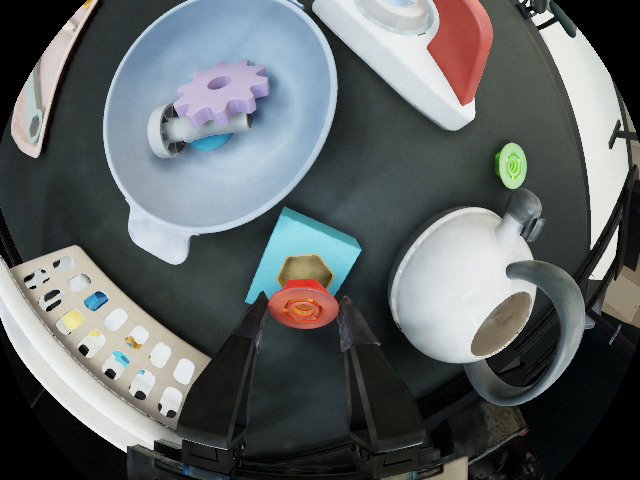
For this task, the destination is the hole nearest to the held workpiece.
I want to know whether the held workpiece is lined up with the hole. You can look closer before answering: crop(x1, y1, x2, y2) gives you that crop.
crop(280, 220, 380, 320)
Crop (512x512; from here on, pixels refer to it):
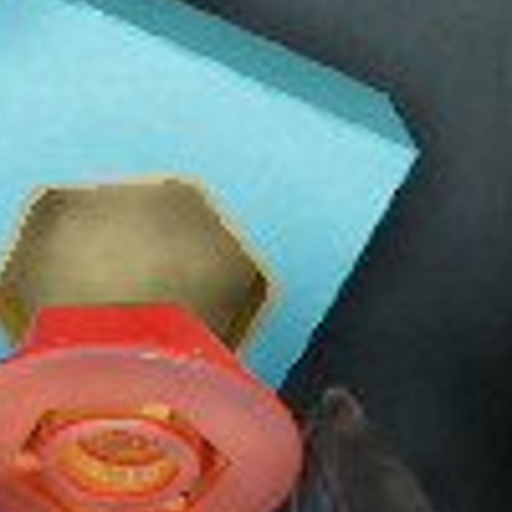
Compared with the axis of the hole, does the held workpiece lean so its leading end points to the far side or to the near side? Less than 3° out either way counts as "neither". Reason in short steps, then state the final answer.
If it were straight, the held workpiece would be seen about 33° from end-on
It's seen about 50° from end-on
Its back end leans 50 - 33 = 17° to the far side, so its leading end points to the near side
Answer: Near side
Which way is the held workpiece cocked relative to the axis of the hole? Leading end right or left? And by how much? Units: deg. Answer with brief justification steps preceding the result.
Leading end at (123, 376)
10 mm back along its center line: (119, 450)
If it were straight, that would be at (121, 430)
The difference has a component of 1.4 px left
At about 9.9 px/mm, that's 1.4 / 9.9 = 0.1 mm
Its back end leans asin(0.1 / 10) = 1° that way, so its leading end points right
Answer: 1° right
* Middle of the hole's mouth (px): (128, 297)
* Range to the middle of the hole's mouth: 14.3 cm
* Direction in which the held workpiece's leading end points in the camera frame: [-0.01, -0.60, 0.80]
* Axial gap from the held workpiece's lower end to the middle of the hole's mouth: 17.4 mm
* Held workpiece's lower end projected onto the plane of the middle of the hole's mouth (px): (125, 297)
